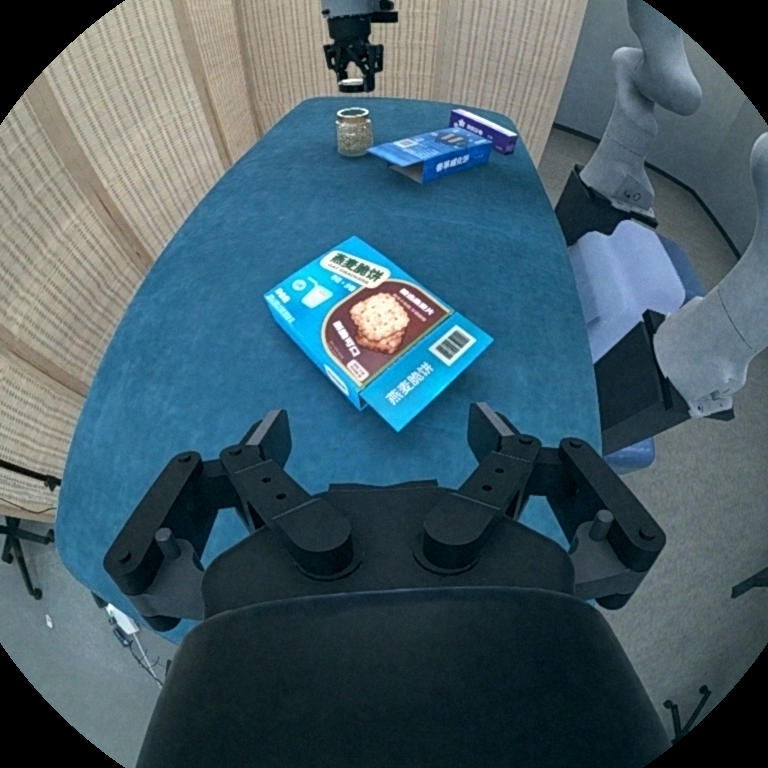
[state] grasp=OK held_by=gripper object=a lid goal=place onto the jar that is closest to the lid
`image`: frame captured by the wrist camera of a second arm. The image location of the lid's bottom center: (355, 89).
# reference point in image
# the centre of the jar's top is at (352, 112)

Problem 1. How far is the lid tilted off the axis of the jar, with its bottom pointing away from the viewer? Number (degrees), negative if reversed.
-1
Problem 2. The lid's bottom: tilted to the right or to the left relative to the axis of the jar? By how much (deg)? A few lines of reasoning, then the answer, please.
Bottom at (355, 89)
10 mm back along its center line: (355, 85)
If it were straight, that would be at (355, 85)
The difference has a component of 0.0 px to the right
At about 0.52 px/mm, that's 0.0 / 0.52 = 0.0 mm
Its top leans asin(0.0 / 10) = 0° that way
Final answer: 0°
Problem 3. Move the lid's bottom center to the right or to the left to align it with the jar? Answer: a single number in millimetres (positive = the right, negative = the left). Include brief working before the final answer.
Bottom at (355, 89), jar at (352, 112)
Gap along the axis ≈ 52.1 mm
Pushed straight on, it lands at (356, 111)
Its miss has a component of 3.3 px to the right
Scale that way ≈ 0.5 px/mm
Offset = 3.3 / 0.5 = 6.6 mm
Final answer: -6.6
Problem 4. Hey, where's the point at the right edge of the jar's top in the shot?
(368, 111)
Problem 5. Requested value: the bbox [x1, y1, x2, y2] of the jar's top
[337, 108, 367, 116]
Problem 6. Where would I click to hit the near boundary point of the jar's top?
(352, 116)
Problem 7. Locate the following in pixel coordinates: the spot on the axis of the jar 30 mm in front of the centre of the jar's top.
(352, 99)
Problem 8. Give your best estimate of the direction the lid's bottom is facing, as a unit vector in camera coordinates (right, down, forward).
[-0.02, 0.41, 0.91]
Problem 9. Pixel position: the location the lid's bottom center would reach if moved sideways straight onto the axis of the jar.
(351, 90)
